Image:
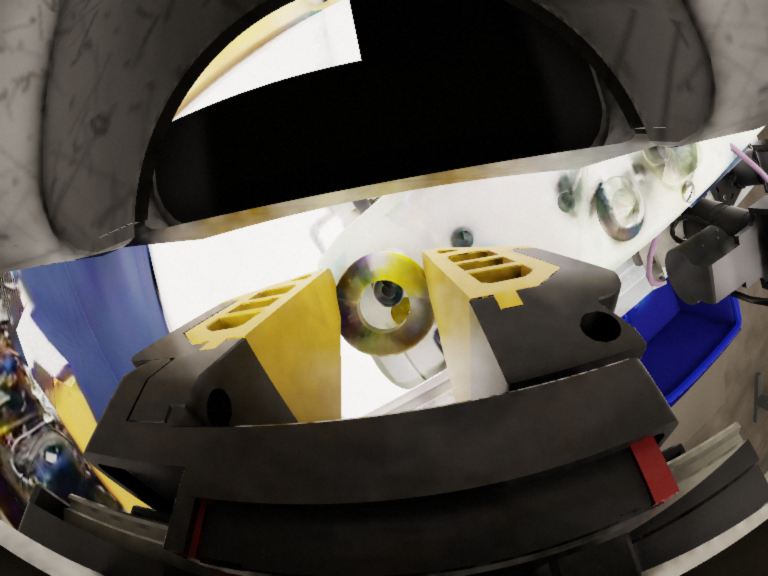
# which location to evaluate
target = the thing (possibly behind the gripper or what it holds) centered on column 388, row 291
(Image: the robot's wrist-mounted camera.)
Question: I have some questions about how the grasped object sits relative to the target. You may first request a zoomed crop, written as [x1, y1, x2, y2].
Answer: [300, 220, 460, 380]
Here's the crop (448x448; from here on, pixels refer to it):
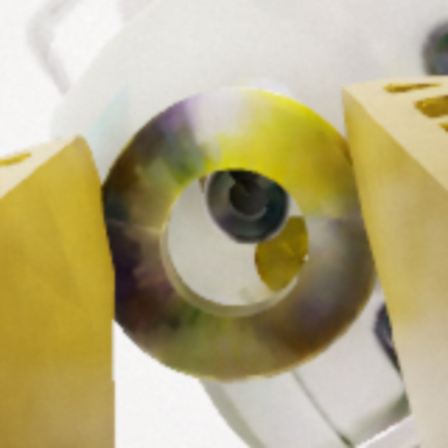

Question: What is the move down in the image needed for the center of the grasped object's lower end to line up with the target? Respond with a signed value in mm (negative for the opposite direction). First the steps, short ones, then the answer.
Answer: Leading end at [234, 234], target at [247, 200]
Gap along the axis ≈ 1.9 mm
Pushed straight on, it lands at [234, 231]
Its miss has a component of 31.2 px down in the image
Scale that way ≈ 7.77 px/mm
Offset = 31.2 / 7.77 = 4.0 mm
Final answer: -4.0

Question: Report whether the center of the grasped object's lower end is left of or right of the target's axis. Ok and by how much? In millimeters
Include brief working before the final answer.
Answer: Leading end at [234, 234], target at [247, 200]
Gap along the axis ≈ 1.9 mm
Pushed straight on, it lands at [234, 231]
Its miss has a component of 13.2 px left
Scale that way ≈ 7.87 px/mm
Offset = 13.2 / 7.87 = 1.7 mm
Final answer: left, 1.7 mm
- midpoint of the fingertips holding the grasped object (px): [221, 156]
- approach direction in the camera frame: [0.03, -0.14, 0.99]
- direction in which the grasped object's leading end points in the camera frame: [0.05, -0.16, 0.99]
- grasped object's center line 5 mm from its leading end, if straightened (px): [232, 241]
